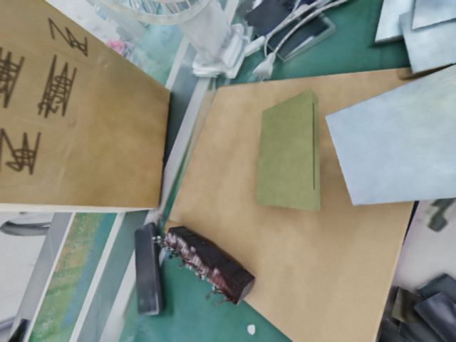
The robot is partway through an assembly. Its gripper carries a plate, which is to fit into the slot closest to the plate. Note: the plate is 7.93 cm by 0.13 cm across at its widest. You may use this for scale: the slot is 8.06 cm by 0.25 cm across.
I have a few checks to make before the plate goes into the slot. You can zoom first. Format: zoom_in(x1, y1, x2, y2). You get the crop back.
zoom_in(266, 70, 456, 260)
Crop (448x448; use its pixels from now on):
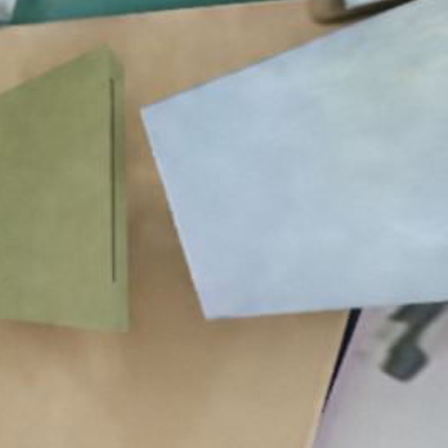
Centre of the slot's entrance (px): x=113, y=174
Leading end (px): x=168, y=203
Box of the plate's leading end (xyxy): [138, 108, 204, 319]
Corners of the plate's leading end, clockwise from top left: x=138, y=108, x=204, y=318, x=204, y=319, x=139, y=110
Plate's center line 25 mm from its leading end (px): x=267, y=179
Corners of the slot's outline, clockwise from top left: x=111, y=78, x=113, y=81, x=115, y=282, x=112, y=281
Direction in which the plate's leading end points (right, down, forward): [-0.78, 0.24, 0.58]
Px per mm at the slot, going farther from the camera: 1.0
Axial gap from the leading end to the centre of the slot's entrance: 1.5 cm
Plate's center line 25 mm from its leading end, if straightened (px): x=271, y=190
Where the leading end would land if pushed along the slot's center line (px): x=120, y=209
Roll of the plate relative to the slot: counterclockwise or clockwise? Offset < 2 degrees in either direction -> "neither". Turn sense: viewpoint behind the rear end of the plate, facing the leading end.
neither
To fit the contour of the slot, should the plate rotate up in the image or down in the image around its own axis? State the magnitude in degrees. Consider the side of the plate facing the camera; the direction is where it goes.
1.1 degrees up
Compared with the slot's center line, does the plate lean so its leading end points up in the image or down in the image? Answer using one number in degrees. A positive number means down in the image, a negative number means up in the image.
7.4
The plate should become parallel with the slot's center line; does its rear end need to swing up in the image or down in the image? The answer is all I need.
Down
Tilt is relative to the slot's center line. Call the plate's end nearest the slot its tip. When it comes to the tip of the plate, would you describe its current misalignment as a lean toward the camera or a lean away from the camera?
Toward
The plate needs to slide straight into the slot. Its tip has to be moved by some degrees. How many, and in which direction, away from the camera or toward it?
13.6 degrees, away from the camera.
